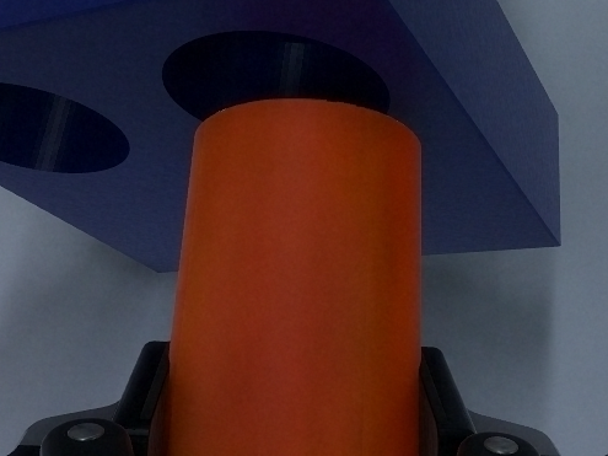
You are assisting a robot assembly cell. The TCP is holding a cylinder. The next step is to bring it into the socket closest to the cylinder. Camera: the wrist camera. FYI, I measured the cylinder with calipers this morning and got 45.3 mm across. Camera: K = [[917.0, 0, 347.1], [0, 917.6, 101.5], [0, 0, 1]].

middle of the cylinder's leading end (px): [308, 146]
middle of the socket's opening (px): [276, 93]
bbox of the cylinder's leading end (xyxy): [195, 97, 420, 185]
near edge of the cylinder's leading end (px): [317, 97]
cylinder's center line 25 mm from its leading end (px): [301, 268]
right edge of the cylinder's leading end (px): [419, 154]
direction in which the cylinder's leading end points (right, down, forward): [0.04, -0.90, 0.43]
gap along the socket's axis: 9.7 mm
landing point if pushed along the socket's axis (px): [313, 103]
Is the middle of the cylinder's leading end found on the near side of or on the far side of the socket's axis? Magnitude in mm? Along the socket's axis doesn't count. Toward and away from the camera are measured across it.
far side, 2.3 mm
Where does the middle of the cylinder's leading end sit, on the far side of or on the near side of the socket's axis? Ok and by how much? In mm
far side, 2.3 mm
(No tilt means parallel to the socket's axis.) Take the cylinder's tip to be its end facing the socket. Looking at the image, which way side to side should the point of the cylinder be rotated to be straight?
Right
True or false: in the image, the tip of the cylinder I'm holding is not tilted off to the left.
False
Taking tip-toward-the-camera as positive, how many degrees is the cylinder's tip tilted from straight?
3 degrees
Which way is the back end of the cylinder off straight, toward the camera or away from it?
Away from the camera, by 3°.
